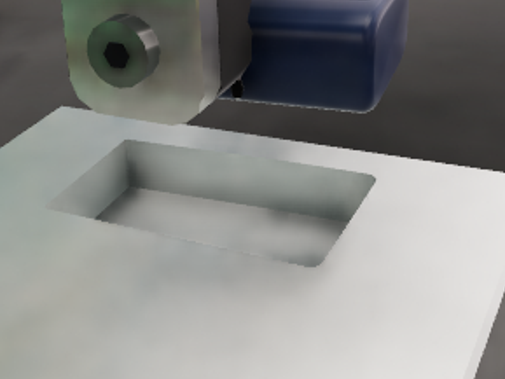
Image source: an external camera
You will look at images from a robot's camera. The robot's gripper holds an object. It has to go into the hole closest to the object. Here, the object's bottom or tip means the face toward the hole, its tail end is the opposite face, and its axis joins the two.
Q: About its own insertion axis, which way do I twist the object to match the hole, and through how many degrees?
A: Clockwise, through 4 degrees.
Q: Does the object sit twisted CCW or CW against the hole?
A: It sits twisted 4° CCW.
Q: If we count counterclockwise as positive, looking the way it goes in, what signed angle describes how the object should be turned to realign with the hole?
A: -4°
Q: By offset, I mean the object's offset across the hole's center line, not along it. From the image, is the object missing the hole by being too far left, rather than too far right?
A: No
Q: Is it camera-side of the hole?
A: No.
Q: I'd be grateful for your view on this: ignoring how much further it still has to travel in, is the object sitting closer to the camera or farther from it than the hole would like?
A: farther
